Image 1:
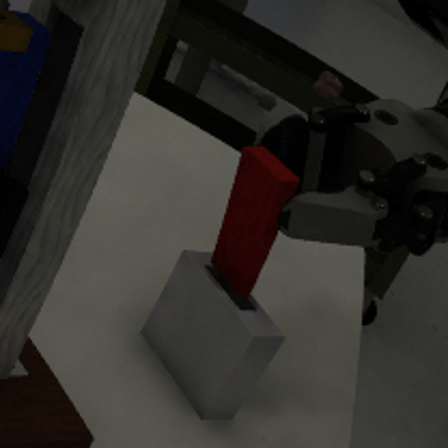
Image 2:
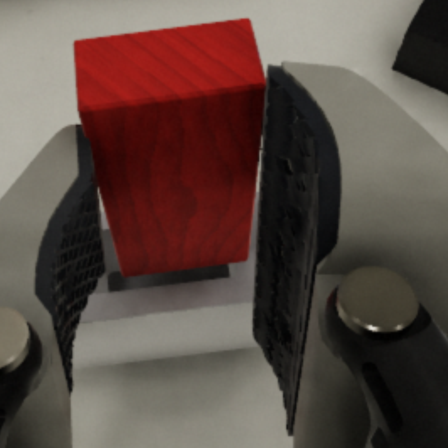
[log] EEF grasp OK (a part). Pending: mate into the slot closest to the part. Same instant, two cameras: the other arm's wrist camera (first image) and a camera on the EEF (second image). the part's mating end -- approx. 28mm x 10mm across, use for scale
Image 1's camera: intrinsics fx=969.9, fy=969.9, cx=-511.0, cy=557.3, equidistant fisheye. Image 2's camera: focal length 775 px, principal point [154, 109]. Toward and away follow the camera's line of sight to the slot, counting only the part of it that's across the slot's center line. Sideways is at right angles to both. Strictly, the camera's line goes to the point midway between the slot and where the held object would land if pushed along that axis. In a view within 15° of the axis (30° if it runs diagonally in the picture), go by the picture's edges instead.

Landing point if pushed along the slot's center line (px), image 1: [228, 281]
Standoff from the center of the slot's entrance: 0.9 mm
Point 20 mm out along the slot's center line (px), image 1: [248, 255]
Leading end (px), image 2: [184, 260]
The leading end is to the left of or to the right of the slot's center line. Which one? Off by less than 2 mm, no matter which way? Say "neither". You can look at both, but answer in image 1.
Left
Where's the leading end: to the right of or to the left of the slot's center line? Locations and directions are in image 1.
Left
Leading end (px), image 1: [229, 280]
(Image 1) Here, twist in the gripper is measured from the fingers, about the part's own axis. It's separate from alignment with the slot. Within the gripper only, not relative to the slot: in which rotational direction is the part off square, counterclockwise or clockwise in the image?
Counterclockwise
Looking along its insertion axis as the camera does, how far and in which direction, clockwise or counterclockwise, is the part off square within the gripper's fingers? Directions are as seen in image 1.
It's 6° counterclockwise off square in the fingers.
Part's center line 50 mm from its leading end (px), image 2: [172, 129]
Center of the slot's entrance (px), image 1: [230, 288]
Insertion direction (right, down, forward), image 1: [0.00, 0.59, 0.81]
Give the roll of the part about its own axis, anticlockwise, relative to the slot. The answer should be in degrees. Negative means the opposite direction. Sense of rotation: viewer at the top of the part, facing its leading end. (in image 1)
+1
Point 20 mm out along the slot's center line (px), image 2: [154, 224]
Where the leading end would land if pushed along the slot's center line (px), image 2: [184, 261]
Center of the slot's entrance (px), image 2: [161, 253]
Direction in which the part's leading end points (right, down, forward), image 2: [0.07, 0.60, 0.80]
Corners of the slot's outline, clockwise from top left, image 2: [87, 231], [228, 213], [238, 276], [91, 294]
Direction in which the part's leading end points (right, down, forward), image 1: [0.17, 0.58, 0.79]
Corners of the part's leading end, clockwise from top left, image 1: [209, 262], [216, 261], [249, 298], [242, 299]
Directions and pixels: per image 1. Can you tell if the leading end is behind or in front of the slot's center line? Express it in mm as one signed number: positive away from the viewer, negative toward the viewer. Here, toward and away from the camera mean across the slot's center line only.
+4.7
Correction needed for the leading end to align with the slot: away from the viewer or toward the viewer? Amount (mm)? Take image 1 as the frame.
Toward, 4.7 mm
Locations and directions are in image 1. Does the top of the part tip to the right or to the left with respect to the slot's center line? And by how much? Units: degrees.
Left, 7°
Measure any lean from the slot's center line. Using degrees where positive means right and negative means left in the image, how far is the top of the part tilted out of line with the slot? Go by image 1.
-7°
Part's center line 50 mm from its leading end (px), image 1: [260, 195]
